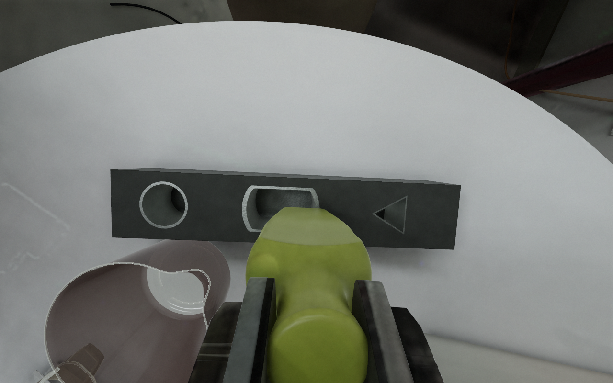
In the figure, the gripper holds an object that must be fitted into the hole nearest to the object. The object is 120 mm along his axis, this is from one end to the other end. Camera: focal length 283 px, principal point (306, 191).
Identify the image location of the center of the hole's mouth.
(280, 210)
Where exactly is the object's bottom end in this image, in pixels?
(303, 225)
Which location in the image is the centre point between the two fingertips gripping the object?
(311, 308)
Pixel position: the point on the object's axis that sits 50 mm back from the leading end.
(306, 251)
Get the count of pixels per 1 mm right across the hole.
1.6
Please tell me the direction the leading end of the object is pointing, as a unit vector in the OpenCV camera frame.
[-0.04, -0.11, 0.99]
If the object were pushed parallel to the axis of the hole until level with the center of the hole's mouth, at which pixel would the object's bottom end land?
(303, 224)
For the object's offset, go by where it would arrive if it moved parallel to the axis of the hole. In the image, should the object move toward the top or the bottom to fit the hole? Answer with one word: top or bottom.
top
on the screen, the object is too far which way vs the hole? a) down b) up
a
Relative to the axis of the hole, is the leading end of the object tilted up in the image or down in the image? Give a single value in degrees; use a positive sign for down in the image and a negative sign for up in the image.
-0.2
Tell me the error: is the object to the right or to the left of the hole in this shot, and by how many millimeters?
To the right, 13.9 millimeters
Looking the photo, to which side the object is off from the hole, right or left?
Right
